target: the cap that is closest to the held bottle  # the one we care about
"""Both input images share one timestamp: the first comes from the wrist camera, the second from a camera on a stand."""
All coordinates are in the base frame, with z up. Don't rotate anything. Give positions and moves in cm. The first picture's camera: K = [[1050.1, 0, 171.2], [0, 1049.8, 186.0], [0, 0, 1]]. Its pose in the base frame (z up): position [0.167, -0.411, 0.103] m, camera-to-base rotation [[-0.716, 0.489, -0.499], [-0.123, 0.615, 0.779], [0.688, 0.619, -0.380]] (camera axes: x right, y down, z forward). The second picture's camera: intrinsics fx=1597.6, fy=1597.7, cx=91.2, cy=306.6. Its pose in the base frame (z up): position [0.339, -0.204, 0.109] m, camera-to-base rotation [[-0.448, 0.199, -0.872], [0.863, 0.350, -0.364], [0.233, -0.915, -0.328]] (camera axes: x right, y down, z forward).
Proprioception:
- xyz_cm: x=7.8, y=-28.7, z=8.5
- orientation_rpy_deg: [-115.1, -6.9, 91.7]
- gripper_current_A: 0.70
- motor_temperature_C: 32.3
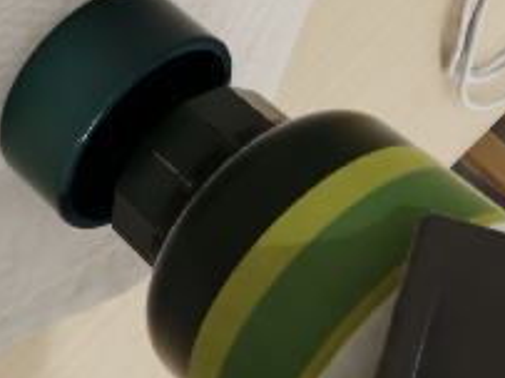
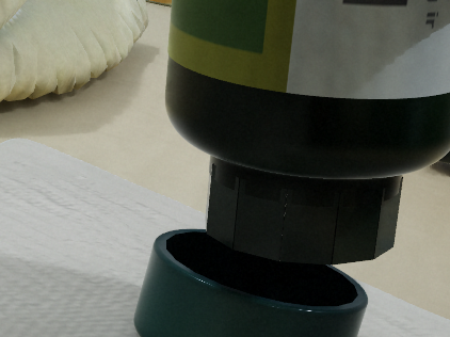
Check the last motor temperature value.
32.3 C

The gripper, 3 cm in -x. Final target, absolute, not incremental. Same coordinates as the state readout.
x=4.8, y=-28.7, z=8.5

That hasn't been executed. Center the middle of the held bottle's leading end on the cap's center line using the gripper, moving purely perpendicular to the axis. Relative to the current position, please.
x=0.3, y=-0.4, z=0.0
